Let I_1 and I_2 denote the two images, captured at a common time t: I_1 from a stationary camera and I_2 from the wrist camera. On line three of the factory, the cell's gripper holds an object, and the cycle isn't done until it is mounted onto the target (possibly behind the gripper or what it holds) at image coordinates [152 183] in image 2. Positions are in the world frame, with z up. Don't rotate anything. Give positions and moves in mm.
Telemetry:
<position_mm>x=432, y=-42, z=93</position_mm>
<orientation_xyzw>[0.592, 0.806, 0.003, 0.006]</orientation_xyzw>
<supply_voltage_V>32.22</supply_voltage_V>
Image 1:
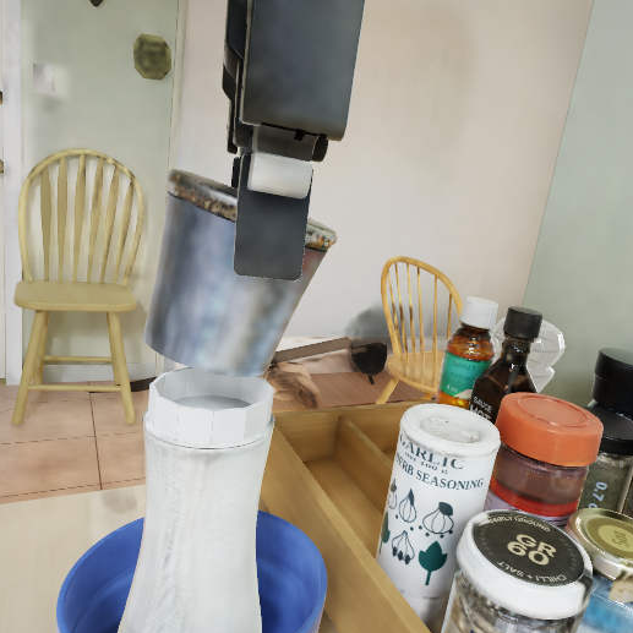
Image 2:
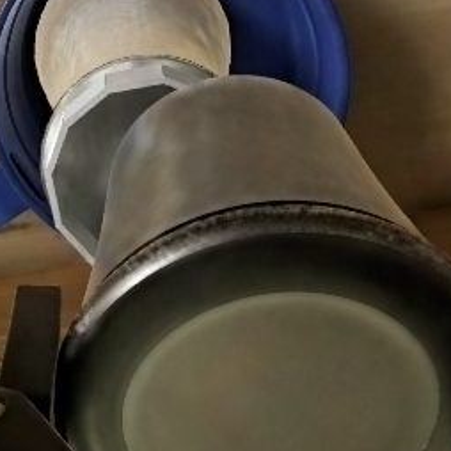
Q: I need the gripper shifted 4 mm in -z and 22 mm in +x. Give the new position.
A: x=454, y=-42, z=89
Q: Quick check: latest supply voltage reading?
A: 32.22 V
